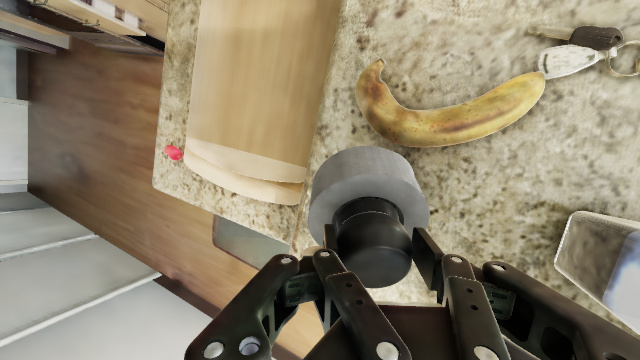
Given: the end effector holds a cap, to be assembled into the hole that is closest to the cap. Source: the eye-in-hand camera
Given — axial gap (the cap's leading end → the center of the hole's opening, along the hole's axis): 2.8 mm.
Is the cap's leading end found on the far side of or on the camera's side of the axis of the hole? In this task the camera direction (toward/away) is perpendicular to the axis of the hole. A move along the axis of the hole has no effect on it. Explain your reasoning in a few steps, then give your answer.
Leading end at [366, 222], hole at [367, 224]
Gap along the axis ≈ 2.8 mm
Pushed straight in, it lands at [366, 219]
Its miss has a component of 4.8 px towards the camera
Scale that way ≈ 0.91 px/mm
Offset = 4.8 / 0.91 = 5.3 mm
Final answer: camera's side
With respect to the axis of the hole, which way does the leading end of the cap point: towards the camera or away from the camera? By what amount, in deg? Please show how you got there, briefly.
Leading end at [366, 222]
30 mm back along its center line: [372, 253]
If it were straight, that would be at [371, 254]
The difference has a component of 0.5 px towards the camera
At about 0.97 px/mm, that's 0.5 / 0.97 = 0.5 mm
Its back end leans asin(0.5 / 30) = 1° that way, so its leading end points away from the camera
Final answer: away, 1°
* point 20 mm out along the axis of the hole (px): [370, 244]
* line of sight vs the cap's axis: 44°
